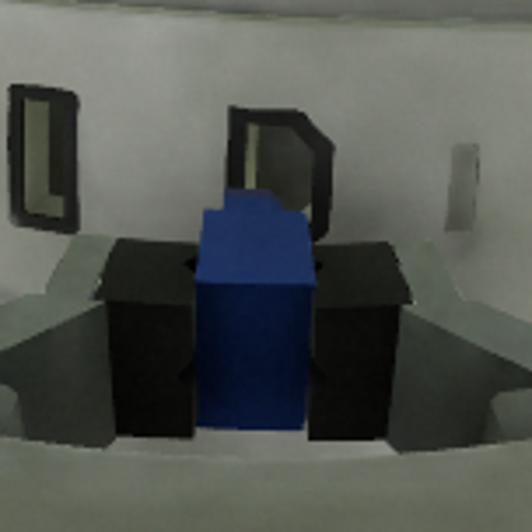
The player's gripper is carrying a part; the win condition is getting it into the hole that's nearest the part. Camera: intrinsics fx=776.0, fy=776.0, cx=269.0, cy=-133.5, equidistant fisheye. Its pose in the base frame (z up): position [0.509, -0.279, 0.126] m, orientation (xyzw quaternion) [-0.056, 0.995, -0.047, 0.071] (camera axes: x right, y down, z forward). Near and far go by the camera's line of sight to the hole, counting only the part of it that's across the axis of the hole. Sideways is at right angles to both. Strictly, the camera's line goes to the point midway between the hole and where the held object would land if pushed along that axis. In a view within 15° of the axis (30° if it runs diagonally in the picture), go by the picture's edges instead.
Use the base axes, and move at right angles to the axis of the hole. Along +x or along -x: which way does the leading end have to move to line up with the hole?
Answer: -x

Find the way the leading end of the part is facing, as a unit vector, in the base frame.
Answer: [0.17, -0.14, -0.98]

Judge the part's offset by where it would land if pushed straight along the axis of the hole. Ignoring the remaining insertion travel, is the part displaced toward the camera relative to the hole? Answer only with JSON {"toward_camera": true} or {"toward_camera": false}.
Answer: {"toward_camera": false}

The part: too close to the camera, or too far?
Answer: Too far

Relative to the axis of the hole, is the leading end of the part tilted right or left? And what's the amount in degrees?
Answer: left, 11°

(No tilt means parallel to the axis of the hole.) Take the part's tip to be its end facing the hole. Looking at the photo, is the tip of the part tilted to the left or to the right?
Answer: To the left.

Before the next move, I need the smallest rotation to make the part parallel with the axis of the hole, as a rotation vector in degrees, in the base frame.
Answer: [8, 10, 0]

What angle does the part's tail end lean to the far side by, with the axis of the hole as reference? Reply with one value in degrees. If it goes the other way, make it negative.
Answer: +5

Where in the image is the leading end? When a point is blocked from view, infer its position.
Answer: (252, 242)

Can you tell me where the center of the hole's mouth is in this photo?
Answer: (277, 185)

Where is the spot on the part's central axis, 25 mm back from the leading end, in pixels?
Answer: (252, 357)

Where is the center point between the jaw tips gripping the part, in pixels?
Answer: (252, 289)

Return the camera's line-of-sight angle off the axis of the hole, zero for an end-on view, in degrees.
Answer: 19°

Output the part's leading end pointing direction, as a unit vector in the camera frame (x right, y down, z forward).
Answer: [-0.02, -0.05, 1.00]

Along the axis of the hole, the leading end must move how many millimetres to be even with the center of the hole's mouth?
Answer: 12.1 mm

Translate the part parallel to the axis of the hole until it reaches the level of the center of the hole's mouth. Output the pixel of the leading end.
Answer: (265, 212)

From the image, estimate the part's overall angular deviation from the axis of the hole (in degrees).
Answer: 13°
